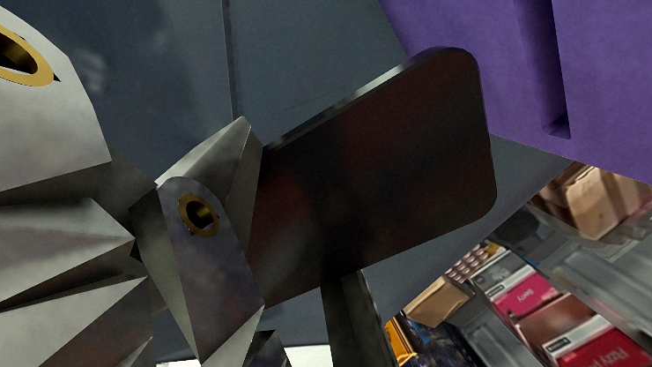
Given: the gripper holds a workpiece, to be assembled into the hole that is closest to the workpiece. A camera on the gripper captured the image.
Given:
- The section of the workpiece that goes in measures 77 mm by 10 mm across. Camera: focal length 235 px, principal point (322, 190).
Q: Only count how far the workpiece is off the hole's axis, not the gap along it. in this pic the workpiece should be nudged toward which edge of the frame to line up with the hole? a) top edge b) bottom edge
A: a
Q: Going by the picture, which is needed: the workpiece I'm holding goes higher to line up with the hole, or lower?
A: higher
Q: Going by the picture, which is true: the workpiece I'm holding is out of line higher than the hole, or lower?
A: lower
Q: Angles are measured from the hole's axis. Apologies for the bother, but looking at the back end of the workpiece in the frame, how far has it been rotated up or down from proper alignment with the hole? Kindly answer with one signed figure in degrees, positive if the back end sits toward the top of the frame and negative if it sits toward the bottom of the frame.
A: +15°
